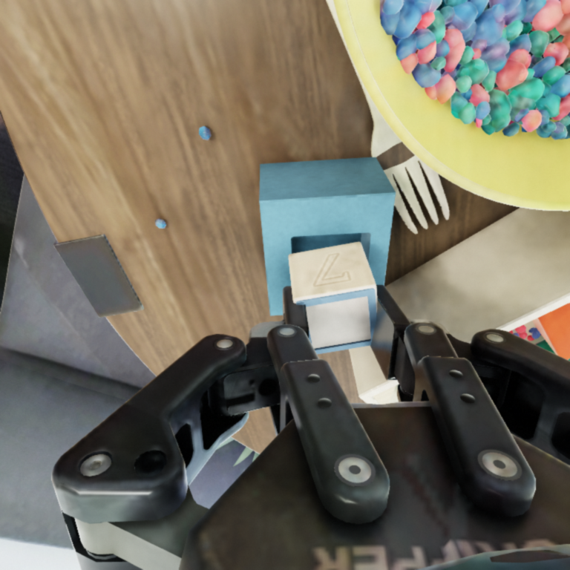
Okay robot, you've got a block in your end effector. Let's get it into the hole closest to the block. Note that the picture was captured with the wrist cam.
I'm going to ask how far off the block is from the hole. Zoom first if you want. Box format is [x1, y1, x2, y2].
[250, 190, 410, 350]
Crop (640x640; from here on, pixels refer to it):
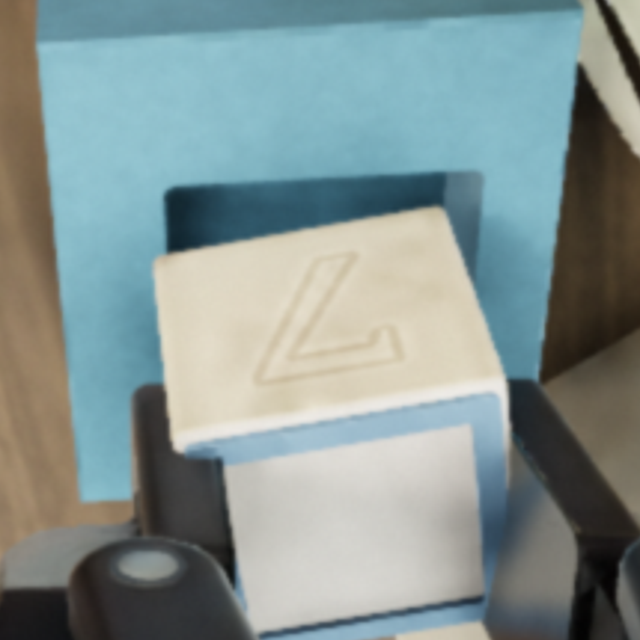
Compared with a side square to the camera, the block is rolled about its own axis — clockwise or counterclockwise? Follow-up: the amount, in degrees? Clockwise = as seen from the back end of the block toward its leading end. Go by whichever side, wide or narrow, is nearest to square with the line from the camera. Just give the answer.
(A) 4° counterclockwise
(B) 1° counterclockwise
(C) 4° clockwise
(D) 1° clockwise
C
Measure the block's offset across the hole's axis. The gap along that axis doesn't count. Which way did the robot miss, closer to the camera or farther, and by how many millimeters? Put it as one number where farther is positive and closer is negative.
-0.7 mm
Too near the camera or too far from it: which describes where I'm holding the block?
Too near the camera.
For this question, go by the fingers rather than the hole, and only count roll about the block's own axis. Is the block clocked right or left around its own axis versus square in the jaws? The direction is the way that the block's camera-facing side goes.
Left
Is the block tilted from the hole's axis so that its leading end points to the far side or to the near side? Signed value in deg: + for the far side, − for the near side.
-1
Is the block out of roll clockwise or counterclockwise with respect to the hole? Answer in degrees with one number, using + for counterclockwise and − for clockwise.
8
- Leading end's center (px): [313, 342]
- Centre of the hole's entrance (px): [321, 308]
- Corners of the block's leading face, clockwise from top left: [150, 253], [442, 198], [461, 423], [198, 470]
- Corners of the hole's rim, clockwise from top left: [163, 187], [485, 167], [462, 417], [174, 435]
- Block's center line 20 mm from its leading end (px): [343, 464]
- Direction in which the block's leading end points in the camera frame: [-0.06, -0.62, 0.78]
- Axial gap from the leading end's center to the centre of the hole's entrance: 6.6 mm
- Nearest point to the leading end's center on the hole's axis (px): [329, 344]
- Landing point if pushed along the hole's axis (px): [306, 306]
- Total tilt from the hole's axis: 1°
